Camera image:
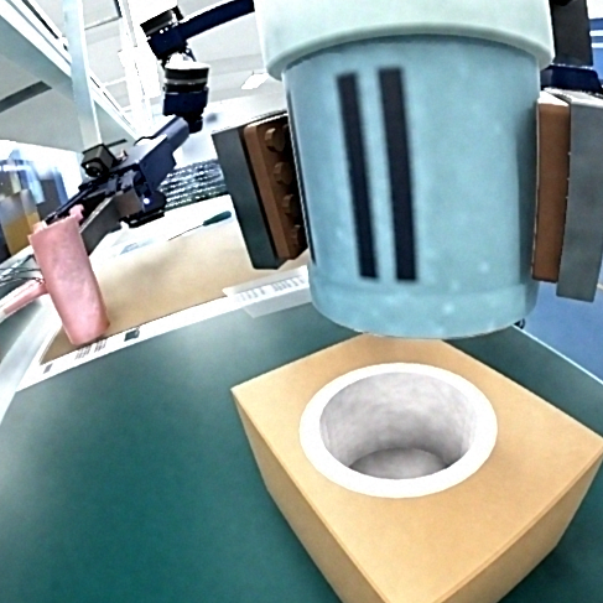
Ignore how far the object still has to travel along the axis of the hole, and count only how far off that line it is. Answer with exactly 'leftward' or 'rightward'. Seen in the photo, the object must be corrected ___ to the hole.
leftward

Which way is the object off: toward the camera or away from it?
Toward the camera, 9 mm.

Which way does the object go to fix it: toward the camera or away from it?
Away from the camera, 9 mm.
